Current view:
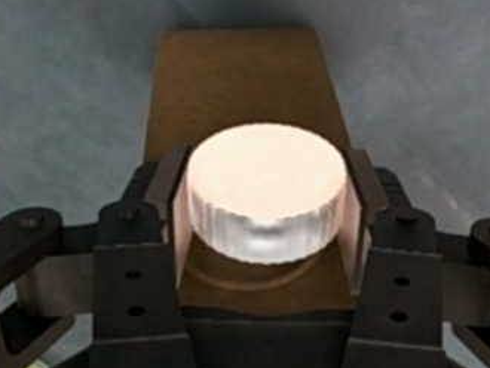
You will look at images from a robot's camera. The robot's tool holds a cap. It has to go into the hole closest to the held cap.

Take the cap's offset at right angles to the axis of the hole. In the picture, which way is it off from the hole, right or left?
right
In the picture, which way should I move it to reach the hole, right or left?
left
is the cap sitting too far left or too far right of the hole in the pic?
too far right
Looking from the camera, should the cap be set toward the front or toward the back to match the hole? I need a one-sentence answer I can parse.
It should be set toward the back.
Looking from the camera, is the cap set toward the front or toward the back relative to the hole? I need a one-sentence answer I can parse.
It is set toward the front.
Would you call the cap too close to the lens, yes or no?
Yes
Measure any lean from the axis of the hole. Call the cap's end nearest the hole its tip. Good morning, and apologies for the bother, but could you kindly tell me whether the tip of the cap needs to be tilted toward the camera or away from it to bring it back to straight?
Away
